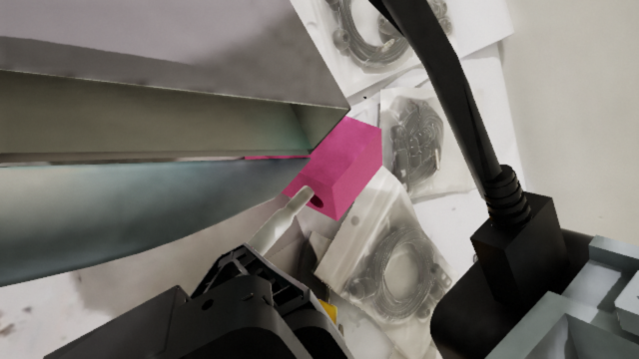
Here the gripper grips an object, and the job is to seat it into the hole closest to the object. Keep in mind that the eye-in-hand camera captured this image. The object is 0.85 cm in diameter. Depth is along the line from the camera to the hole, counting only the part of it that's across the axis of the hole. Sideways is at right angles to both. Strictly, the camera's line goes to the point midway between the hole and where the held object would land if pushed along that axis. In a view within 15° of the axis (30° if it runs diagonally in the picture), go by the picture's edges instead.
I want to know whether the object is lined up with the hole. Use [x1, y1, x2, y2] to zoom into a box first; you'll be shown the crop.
[260, 150, 380, 270]
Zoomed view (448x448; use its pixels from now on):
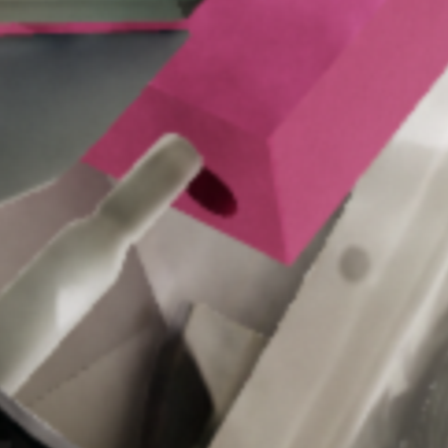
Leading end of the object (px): (183, 150)
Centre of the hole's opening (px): (207, 190)
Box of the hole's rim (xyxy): [177, 162, 237, 216]
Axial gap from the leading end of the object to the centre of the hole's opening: 2.6 mm
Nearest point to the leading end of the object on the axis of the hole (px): (195, 204)
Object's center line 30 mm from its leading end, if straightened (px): (26, 328)
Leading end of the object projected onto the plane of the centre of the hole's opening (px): (196, 136)
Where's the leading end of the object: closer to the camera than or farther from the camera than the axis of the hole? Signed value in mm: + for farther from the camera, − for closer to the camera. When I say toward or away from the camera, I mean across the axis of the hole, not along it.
-9.1
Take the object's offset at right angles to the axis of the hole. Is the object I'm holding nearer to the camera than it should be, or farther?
It's nearer than it should be.
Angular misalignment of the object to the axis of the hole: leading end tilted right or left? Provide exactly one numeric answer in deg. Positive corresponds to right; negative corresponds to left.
1
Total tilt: 2°
